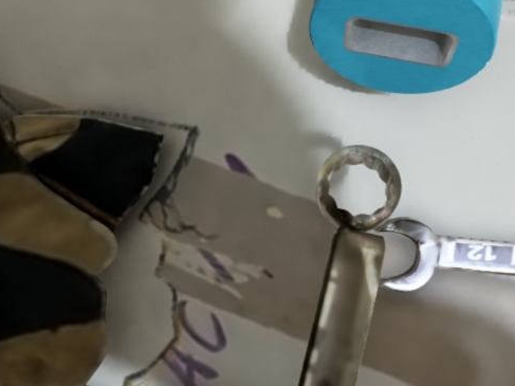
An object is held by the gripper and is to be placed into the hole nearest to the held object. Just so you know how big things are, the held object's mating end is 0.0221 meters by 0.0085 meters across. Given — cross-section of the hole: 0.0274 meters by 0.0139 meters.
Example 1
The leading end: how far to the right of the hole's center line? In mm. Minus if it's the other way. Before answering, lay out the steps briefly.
Leading end at (365, 149), hole at (399, 42)
Gap along the axis ≈ 31.8 mm
Pushed straight in, it lands at (386, 45)
Its miss has a component of 11.6 px to the left
Scale that way ≈ 3.66 px/mm
Offset = 11.6 / 3.66 = 3.2 mm
Answer: -3.2

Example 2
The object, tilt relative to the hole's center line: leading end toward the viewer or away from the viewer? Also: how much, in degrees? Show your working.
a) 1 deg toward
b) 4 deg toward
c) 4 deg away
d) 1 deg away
Leading end at (365, 149)
50 mm back along its center line: (327, 333)
If it were straight, that would be at (329, 331)
The difference has a component of 2.4 px away from the viewer
At about 0.63 px/mm, that's 2.4 / 0.63 = 3.8 mm
Its tail end leans asin(3.8 / 50) = 4° that way, so its leading end points toward the viewer
Answer: b

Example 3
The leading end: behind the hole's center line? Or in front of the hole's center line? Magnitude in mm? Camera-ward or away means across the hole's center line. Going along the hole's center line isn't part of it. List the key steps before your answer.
Leading end at (365, 149), hole at (399, 42)
Gap along the axis ≈ 31.8 mm
Pushed straight in, it lands at (386, 45)
Its miss has a component of 4.3 px away from the viewer
Scale that way ≈ 2.3 px/mm
Offset = 4.3 / 2.3 = 1.9 mm
Answer: 1.9 mm behind

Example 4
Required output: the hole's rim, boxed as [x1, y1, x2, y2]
[347, 17, 455, 66]

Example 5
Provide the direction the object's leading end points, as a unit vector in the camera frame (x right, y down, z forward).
[0.22, -0.97, 0.14]

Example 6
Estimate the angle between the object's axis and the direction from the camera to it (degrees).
68

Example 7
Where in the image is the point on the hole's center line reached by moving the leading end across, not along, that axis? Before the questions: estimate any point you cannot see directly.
(378, 147)

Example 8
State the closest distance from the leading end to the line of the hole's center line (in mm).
3.7

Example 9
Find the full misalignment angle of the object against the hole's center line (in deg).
4
